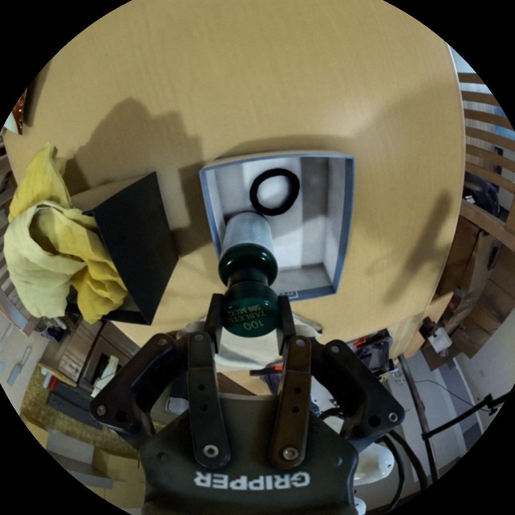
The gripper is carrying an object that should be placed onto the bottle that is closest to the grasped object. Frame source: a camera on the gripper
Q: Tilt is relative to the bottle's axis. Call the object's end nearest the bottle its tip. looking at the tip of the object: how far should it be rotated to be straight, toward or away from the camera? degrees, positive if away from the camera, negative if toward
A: -4°
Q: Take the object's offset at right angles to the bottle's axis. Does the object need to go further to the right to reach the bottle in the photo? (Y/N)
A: N
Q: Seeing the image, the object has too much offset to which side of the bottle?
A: The right
